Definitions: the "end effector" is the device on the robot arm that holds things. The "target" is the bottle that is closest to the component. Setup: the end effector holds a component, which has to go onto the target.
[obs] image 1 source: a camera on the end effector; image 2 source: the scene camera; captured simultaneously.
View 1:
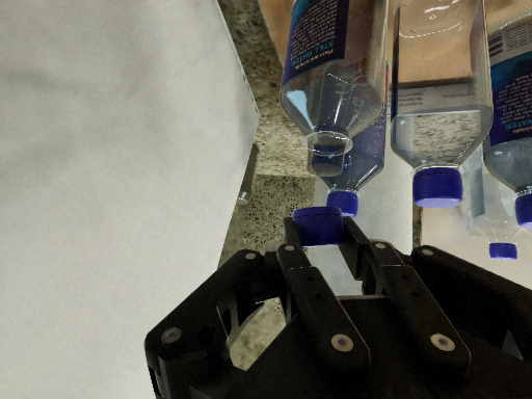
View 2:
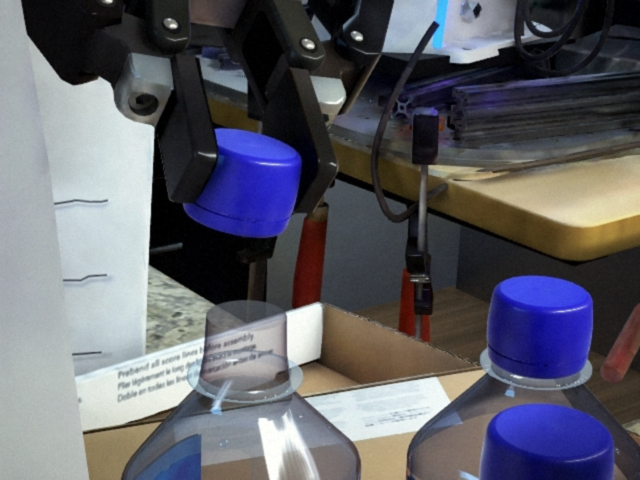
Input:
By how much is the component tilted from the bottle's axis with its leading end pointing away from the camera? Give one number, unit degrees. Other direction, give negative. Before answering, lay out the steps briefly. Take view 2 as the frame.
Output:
If it were straight, the component would be seen about 72° from end-on
It's seen about 72° from end-on
Its back end leans 72 - 72 = 0°
So: 0

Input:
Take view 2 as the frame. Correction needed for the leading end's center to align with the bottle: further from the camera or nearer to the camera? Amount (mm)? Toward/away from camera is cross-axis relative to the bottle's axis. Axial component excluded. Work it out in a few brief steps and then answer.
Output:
View 2: leading end at (234, 218), bottle at (246, 315)
View 1: leading end at (316, 210), bottle at (324, 170)
Let g be the gap along the axis, d the offset away from view 2's camera, and s the offset to the right in view 2
s ≈ -4.0 mm
In view 2 it looks 26.6 mm out along the axis: 0.92 g + 0.38 d = 26.6
In view 1 it looks 24.4 mm out along the axis: 0.92 g - 0.33 d + 0.19 s = 24.4
Solving: g = 28.1 mm, d = 2.0 mm
So: Nearer, 2.0 mm

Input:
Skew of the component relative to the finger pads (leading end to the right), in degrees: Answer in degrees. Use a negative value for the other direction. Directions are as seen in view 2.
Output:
-1

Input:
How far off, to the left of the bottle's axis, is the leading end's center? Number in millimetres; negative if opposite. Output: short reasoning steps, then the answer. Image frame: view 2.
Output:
Leading end at (234, 218), bottle at (246, 315)
Gap along the axis ≈ 28.0 mm
Pushed straight on, it lands at (232, 312)
Its miss has a component of 14.2 px to the left
Scale that way ≈ 3.55 px/mm
Offset = 14.2 / 3.55 = 4.0 mm
So: 4.0

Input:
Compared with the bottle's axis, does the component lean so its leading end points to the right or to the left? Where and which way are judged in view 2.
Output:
Left
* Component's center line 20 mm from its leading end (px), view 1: (318, 243)
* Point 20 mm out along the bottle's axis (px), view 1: (321, 199)
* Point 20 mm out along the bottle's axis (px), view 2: (248, 248)
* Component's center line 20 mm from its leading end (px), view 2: (250, 150)
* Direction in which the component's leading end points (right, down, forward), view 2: [-0.23, 0.92, 0.31]
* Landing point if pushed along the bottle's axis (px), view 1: (320, 168)

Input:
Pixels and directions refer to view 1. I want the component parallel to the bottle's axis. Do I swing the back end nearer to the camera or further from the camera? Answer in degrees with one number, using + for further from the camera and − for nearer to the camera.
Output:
-6

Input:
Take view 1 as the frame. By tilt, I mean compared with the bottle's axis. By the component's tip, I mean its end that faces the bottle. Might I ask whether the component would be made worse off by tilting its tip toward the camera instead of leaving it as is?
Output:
Yes
